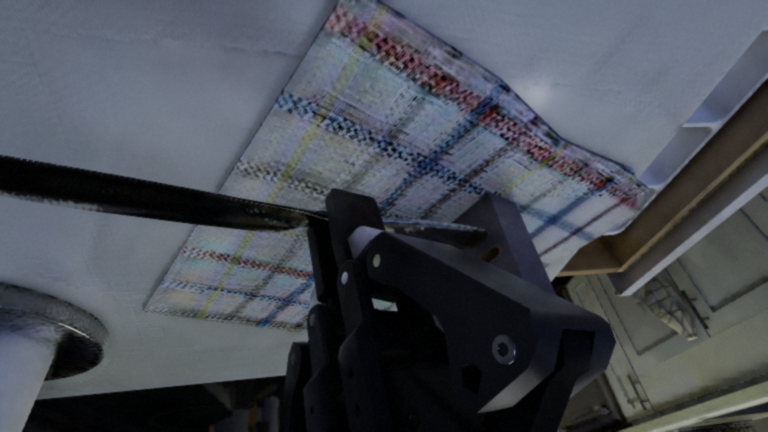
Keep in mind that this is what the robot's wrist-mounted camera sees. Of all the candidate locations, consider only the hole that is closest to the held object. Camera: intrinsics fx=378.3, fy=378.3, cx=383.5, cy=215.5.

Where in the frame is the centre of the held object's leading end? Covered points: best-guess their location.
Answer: (480, 240)
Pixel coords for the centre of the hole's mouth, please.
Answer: (485, 258)
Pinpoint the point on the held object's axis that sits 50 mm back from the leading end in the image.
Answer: (419, 231)
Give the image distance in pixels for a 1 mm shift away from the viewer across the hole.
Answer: 1.3
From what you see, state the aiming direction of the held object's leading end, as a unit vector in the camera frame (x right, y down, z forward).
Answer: [0.78, 0.13, 0.62]
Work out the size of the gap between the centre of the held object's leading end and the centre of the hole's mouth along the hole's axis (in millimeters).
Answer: 1.9 mm
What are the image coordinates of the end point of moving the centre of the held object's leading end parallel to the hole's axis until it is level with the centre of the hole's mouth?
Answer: (483, 241)
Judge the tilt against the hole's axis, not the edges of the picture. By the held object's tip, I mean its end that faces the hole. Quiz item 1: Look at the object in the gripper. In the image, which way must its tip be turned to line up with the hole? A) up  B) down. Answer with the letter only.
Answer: B
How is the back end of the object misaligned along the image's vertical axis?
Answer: Tilted down
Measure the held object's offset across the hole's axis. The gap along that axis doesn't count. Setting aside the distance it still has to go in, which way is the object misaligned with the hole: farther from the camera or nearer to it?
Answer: Farther
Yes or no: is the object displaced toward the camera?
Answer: No
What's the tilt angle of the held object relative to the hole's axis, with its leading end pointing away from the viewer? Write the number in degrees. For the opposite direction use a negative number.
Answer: 8
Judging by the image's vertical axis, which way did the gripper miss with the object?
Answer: Up
